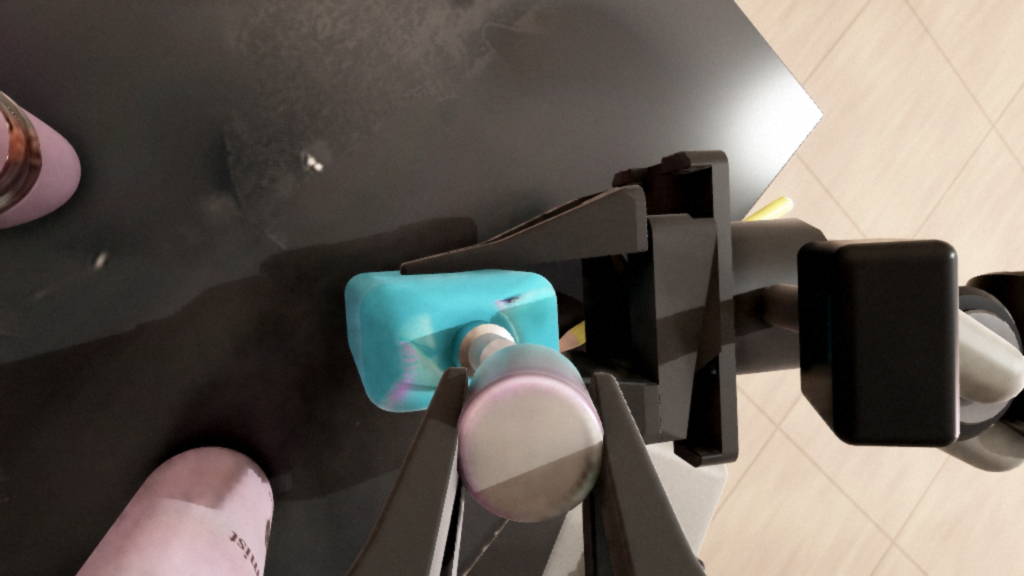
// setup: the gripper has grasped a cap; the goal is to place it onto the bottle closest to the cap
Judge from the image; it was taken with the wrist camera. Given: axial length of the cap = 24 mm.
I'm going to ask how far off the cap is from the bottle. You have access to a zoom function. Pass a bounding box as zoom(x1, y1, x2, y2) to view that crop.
zoom(430, 270, 700, 540)
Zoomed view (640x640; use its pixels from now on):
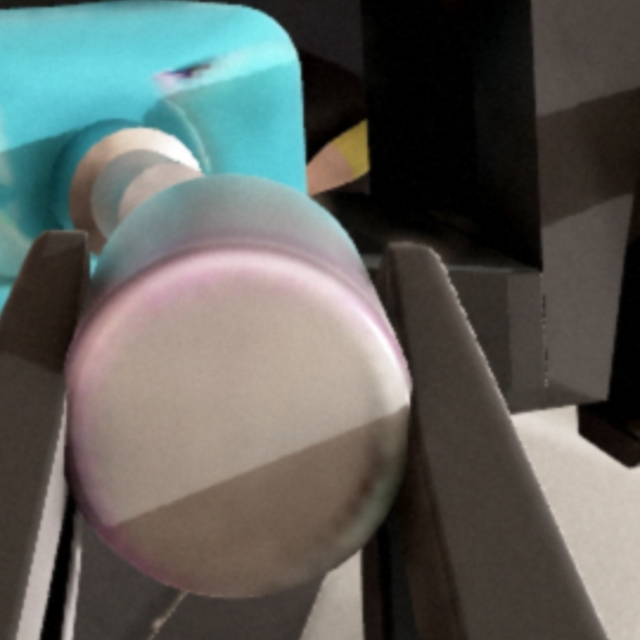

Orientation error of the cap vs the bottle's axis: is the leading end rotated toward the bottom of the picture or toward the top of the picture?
Up

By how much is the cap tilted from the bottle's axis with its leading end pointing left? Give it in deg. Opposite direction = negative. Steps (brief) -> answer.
Leading end at (229, 314)
20 mm back along its center line: (234, 405)
If it were straight, that would be at (337, 390)
The difference has a component of 97.1 px left
At about 15.44 px/mm, that's 97.1 / 15.44 = 6.3 mm
Its back end leans asin(6.3 / 20) = 18° that way, so its leading end points right
Answer: -18

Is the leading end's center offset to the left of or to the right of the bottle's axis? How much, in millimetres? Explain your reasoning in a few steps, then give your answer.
Leading end at (229, 314), bottle at (170, 217)
Gap along the axis ≈ 25.8 mm
Pushed straight on, it lands at (136, 249)
Its miss has a component of 34.4 px left
Scale that way ≈ 10.57 px/mm
Offset = 34.4 / 10.57 = 3.3 mm
Answer: Left, 3.3 mm

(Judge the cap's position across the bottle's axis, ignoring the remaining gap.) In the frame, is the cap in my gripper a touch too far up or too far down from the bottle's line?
down

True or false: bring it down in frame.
False

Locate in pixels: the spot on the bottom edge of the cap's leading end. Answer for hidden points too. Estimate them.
(229, 453)

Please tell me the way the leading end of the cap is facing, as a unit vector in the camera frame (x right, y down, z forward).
[0.01, -0.09, 1.00]

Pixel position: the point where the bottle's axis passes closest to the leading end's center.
(270, 275)
